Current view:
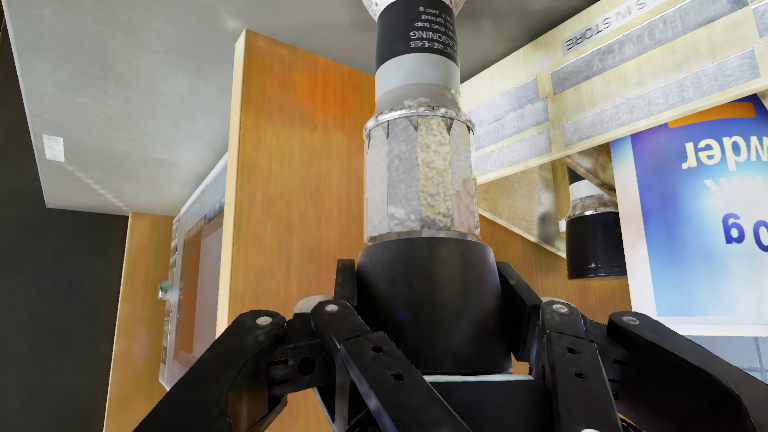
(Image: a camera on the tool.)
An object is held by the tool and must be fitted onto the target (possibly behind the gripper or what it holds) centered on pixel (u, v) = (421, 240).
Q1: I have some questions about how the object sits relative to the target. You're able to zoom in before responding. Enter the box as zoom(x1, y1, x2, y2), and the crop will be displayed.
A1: zoom(270, 170, 510, 410)
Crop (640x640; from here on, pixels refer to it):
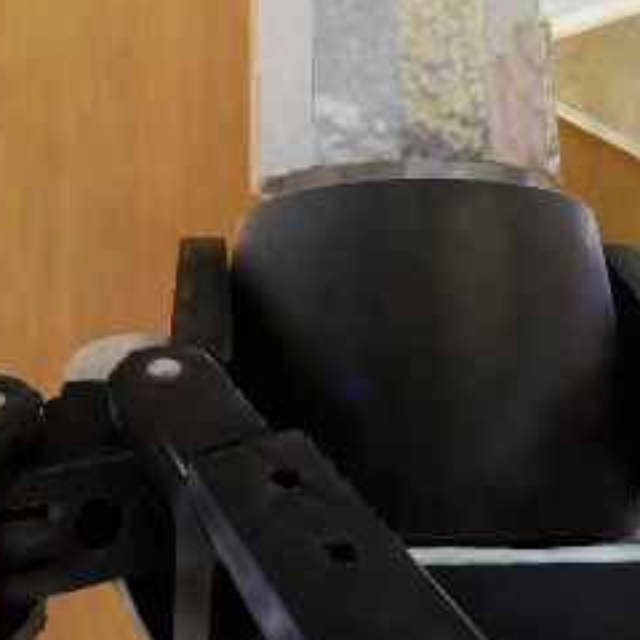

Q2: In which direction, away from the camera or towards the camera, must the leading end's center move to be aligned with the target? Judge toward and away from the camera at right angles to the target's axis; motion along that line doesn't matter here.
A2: away

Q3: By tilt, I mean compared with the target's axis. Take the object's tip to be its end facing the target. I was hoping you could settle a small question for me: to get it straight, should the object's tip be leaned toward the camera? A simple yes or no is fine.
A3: Yes
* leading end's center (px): [412, 219]
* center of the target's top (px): [404, 189]
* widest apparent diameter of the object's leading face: 355 px
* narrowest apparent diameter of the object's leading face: 76 px
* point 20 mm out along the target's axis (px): [409, 313]
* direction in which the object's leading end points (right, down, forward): [-0.01, -0.96, 0.29]
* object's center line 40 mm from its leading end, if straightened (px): [424, 508]
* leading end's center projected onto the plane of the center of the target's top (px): [410, 168]
